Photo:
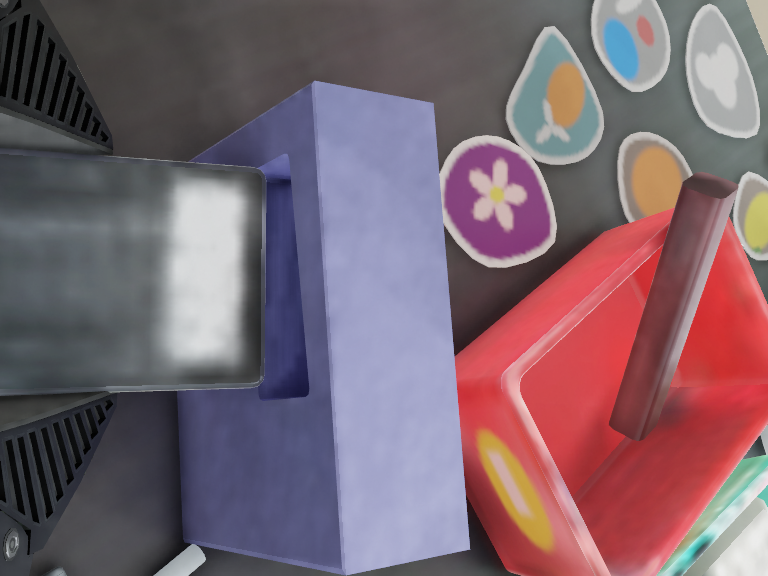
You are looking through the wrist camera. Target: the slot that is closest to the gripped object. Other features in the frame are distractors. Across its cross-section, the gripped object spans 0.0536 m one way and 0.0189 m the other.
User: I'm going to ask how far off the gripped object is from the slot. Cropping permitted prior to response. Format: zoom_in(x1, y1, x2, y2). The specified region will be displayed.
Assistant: zoom_in(0, 30, 410, 440)
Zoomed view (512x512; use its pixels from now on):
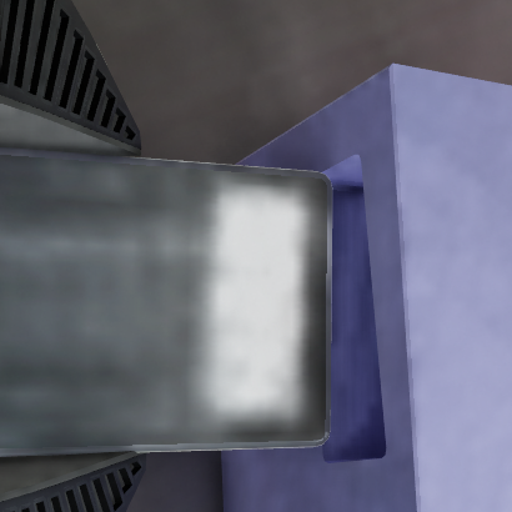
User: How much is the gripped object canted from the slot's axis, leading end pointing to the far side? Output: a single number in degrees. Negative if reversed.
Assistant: -12
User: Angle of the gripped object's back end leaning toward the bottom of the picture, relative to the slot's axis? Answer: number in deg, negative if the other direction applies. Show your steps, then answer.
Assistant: Leading end at (321, 308)
50 mm back along its center line: (55, 302)
If it were straight, that would be at (65, 300)
The difference has a component of 2.1 px toward the bottom of the picture
At about 5.62 px/mm, that's 2.1 / 5.62 = 0.4 mm
Its back end leans asin(0.4 / 50) = 0° that way
Answer: 0
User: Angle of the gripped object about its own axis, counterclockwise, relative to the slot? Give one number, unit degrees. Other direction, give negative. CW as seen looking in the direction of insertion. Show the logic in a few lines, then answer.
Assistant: Across its leading end, its midline runs from (319, 439) to (324, 177)
Matched to the slot, that would run from (325, 440) to (318, 181)
So it's rolled about 10° clockwise
Answer: -10
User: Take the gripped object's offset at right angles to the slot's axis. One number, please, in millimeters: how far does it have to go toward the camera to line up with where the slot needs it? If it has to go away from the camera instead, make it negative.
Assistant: +6.0 mm
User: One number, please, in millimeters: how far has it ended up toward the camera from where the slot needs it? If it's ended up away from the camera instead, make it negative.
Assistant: -6.0 mm
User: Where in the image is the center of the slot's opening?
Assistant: (345, 309)
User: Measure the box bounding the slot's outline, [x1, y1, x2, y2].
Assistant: [309, 158, 385, 462]
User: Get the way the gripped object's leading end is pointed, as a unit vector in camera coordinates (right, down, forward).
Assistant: [0.91, 0.02, 0.41]
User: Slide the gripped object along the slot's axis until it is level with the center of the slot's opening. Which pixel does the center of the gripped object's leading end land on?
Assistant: (330, 309)
